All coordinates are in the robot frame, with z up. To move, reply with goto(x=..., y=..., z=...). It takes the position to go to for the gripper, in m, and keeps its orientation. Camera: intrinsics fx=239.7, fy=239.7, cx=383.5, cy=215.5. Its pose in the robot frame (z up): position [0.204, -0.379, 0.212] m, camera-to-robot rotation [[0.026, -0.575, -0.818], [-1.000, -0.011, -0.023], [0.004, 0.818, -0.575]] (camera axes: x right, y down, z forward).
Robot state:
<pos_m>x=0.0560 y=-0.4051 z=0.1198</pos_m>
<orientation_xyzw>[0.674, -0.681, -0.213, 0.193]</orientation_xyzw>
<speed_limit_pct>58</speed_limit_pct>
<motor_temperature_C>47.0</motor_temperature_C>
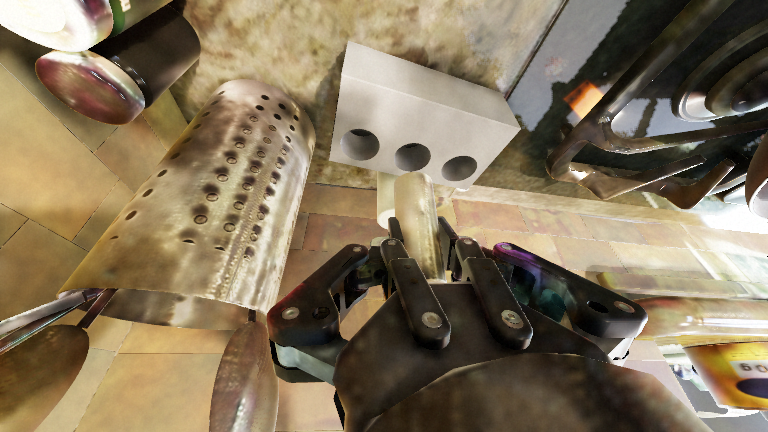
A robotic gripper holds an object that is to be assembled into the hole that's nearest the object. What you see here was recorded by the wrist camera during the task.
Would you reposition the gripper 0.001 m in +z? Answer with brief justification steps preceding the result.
Now at x=0.0560 y=-0.4051 z=0.1198
Move by x=0.0000 y=0.0000 z=0.0010
x: 0.0560 + 0.0000 = 0.0560
y: -0.4051 + 0.0000 = -0.4051
z: 0.1198 + 0.0010 = 0.1208
So: goto(x=0.0560, y=-0.4051, z=0.1208)
